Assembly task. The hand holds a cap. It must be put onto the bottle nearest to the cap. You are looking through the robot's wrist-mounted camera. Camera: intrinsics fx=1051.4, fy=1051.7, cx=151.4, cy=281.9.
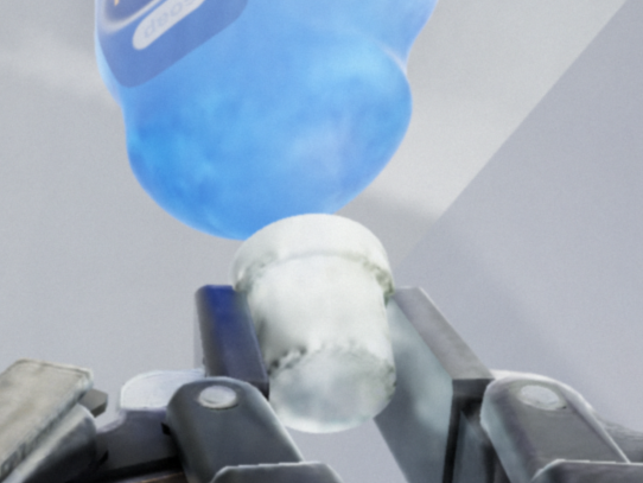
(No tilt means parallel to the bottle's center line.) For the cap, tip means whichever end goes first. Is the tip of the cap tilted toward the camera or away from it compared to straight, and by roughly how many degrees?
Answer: Away from the camera, 4°

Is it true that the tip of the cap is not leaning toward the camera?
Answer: Yes

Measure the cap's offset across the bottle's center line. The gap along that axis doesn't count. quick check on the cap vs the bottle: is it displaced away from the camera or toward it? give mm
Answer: toward the camera, 3.3 mm

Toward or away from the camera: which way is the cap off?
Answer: Toward the camera

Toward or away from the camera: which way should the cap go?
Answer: Away from the camera
